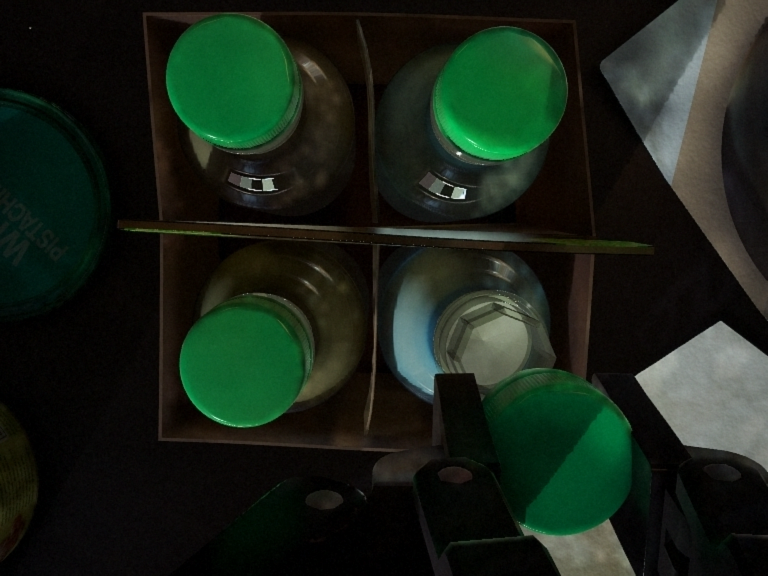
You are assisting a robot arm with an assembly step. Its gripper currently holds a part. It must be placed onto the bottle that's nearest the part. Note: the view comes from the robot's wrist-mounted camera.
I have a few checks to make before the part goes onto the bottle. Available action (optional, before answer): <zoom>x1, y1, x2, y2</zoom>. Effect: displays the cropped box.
<zoom>370, 196, 750, 576</zoom>
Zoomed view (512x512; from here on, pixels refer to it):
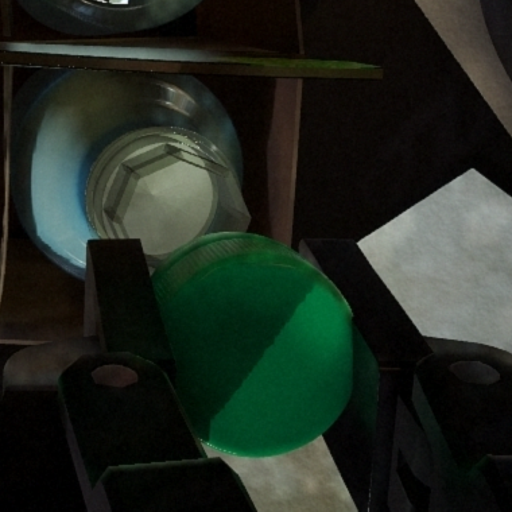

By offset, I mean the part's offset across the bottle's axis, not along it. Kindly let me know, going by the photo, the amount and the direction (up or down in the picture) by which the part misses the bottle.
Down, 11.2 mm

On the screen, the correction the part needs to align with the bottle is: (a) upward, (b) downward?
(a) upward

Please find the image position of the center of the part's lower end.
(229, 323)

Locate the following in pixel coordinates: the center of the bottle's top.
(181, 220)

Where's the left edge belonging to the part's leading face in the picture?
(135, 324)

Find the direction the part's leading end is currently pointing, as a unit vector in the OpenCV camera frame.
[-0.02, -0.05, 1.00]

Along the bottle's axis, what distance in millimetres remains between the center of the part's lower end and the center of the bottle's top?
Hard to tell when looking along the axis: about 9 to 28 mm. A side view would help.

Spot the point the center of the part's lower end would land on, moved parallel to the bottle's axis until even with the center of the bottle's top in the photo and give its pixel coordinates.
(202, 293)

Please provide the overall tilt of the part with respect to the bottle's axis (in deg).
1°
